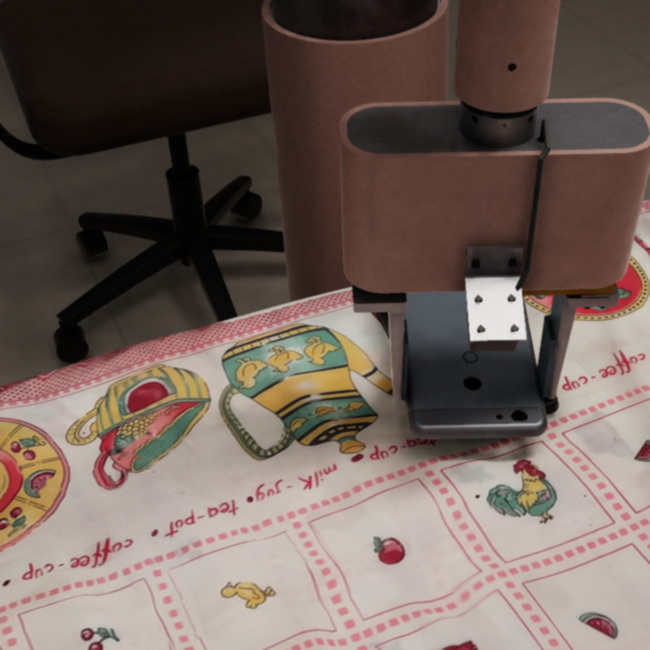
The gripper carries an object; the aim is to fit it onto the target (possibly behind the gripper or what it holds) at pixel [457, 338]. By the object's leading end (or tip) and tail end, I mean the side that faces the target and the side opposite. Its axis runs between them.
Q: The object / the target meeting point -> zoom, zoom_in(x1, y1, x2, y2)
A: zoom_in(260, 210, 650, 600)
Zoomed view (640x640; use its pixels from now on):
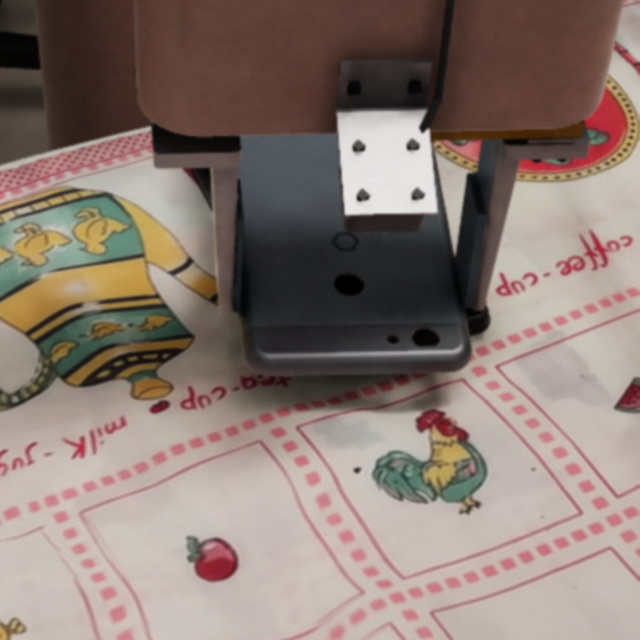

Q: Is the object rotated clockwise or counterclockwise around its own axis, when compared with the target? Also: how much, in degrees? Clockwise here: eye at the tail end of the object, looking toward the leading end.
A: Clockwise, 14°

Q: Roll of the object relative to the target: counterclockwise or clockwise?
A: Clockwise

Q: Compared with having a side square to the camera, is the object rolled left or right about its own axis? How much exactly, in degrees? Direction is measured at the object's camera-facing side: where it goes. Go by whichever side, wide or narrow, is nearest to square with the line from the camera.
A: Right, 11°

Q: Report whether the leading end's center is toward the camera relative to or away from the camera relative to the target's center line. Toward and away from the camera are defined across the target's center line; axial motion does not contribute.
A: Toward

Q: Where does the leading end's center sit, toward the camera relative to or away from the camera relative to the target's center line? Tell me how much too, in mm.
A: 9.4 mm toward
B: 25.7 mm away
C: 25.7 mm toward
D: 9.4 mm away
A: C

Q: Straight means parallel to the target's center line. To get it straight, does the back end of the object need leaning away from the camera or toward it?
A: Away from the camera

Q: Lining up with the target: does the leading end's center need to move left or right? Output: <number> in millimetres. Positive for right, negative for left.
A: -4.6

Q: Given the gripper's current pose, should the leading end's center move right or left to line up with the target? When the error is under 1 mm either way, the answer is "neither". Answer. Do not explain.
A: Left

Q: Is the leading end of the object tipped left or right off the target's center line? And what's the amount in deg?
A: Left, 4°

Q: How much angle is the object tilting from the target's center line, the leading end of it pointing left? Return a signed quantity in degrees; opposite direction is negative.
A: 4

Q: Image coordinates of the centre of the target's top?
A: [323, 211]

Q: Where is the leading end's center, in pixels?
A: [336, 207]

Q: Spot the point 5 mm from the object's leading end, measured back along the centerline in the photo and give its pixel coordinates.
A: [337, 197]

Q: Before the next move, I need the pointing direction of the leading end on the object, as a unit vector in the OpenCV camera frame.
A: [0.00, 0.69, 0.73]

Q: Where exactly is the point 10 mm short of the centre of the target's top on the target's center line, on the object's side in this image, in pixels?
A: [323, 190]

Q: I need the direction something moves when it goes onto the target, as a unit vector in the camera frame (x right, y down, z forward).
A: [0.06, 0.79, 0.62]

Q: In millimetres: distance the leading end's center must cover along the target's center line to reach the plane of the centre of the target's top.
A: 22.6 mm

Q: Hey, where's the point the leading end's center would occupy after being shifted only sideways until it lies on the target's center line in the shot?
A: [323, 163]

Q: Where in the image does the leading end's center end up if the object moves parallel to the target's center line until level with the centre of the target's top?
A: [335, 256]
